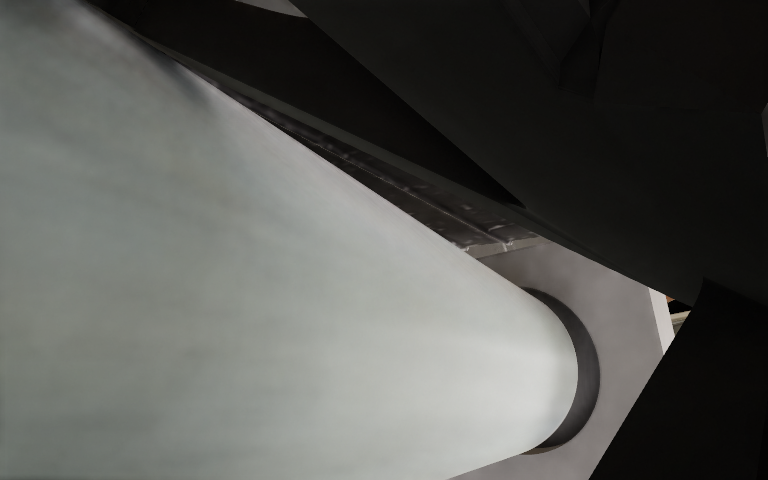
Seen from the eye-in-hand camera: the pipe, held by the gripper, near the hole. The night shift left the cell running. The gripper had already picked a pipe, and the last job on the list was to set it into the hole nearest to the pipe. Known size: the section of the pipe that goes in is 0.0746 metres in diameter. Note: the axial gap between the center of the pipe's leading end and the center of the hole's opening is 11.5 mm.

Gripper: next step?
Tilt the pipe's rear end 6° down in the image and 10° away from the camera, pivoting on its leading end. Shift the pipe 0.3 cm down in the image and 0.6 cm toward the camera. Then guide it straight in.

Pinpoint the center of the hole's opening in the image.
[514, 369]

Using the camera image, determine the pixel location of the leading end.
[490, 368]

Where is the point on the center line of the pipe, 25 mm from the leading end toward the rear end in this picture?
[473, 366]

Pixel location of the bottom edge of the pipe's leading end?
[512, 456]

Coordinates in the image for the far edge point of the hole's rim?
[443, 386]

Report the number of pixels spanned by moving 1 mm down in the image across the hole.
2.3

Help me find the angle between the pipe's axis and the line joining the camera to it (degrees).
16

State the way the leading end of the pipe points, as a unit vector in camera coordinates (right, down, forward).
[0.42, 0.22, 0.88]

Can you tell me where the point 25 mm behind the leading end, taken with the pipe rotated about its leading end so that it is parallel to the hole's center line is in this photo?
[464, 374]

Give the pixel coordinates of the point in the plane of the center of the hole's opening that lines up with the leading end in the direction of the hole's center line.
[500, 366]
